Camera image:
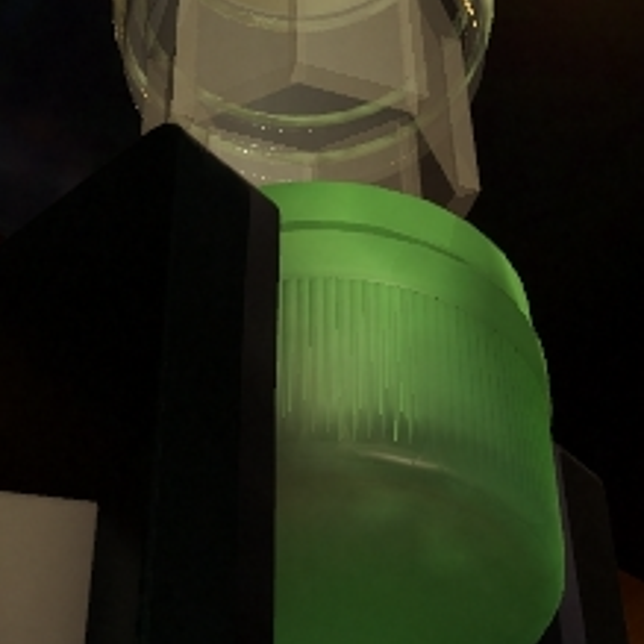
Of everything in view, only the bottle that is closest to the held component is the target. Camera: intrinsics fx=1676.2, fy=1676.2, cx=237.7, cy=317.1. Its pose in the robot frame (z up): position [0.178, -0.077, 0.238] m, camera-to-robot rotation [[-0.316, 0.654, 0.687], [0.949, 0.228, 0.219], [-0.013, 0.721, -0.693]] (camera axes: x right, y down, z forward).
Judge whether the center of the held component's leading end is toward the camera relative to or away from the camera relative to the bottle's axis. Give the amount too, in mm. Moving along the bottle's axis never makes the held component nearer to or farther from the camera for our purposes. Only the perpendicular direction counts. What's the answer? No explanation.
Away, 3.1 mm
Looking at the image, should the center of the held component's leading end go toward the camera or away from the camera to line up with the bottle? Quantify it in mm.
Toward, 3.1 mm
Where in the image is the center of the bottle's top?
(306, 199)
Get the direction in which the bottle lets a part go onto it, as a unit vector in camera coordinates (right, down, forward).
[0.01, -0.72, 0.69]
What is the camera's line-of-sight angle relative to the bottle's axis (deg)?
42 deg
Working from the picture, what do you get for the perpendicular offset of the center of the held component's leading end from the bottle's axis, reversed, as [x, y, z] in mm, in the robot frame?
[-2.8, -1.3, 0.0]
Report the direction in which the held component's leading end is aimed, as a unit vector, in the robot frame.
[-0.02, 0.00, -1.00]
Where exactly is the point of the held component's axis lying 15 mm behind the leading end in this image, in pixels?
(317, 549)
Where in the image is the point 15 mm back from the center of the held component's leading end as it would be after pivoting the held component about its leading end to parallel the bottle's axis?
(319, 546)
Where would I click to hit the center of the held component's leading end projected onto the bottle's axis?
(308, 299)
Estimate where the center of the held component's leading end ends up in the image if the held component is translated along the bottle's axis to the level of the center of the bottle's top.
(311, 236)
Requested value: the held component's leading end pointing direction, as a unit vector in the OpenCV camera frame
[0.02, -0.74, 0.68]
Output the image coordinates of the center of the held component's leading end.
(314, 336)
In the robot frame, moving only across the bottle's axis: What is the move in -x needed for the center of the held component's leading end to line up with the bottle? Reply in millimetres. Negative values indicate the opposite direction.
2.8
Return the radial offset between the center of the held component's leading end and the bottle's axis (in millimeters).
3.1 mm
